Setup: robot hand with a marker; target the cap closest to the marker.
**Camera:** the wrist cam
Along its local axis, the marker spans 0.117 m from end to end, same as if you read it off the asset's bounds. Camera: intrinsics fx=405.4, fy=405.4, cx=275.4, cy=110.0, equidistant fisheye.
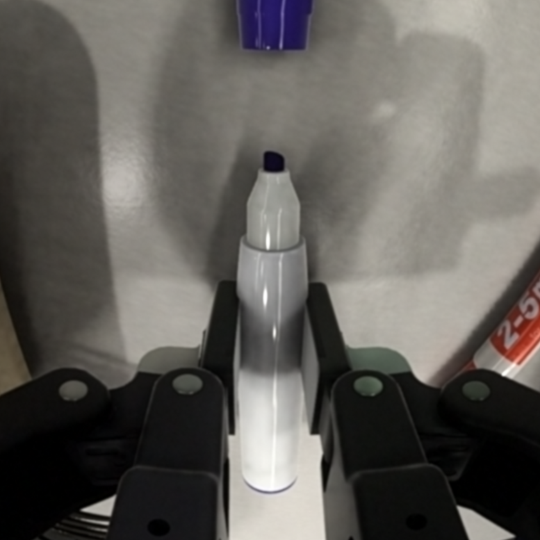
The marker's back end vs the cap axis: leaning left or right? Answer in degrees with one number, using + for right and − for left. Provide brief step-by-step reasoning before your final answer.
Leading end at (272, 150)
50 mm back along its center line: (270, 337)
If it were straight, that would be at (270, 328)
The difference has a component of 0.6 px left
At about 3.82 px/mm, that's 0.6 / 3.82 = 0.2 mm
Its back end leans asin(0.2 / 50) = 0° that way
So: 0
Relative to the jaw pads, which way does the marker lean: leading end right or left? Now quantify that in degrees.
1 deg left
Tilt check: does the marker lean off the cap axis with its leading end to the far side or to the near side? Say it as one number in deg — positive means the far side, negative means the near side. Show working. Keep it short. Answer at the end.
Leading end at (272, 150)
50 mm back along its center line: (270, 337)
If it were straight, that would be at (270, 328)
The difference has a component of 8.9 px to the near side
At about 2.37 px/mm, that's 8.9 / 2.37 = 3.8 mm
Its back end leans asin(3.8 / 50) = 4° that way, so its leading end points to the far side
So: 4
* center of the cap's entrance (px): (274, 49)
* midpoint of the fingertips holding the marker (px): (271, 313)
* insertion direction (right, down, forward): [0.01, -0.99, -0.16]
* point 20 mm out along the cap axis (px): (273, 138)
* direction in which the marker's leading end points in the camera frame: [0.01, -1.00, -0.09]
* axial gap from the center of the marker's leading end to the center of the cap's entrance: 21.9 mm
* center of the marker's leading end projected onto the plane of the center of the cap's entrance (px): (273, 49)
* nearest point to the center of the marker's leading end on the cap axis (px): (273, 146)
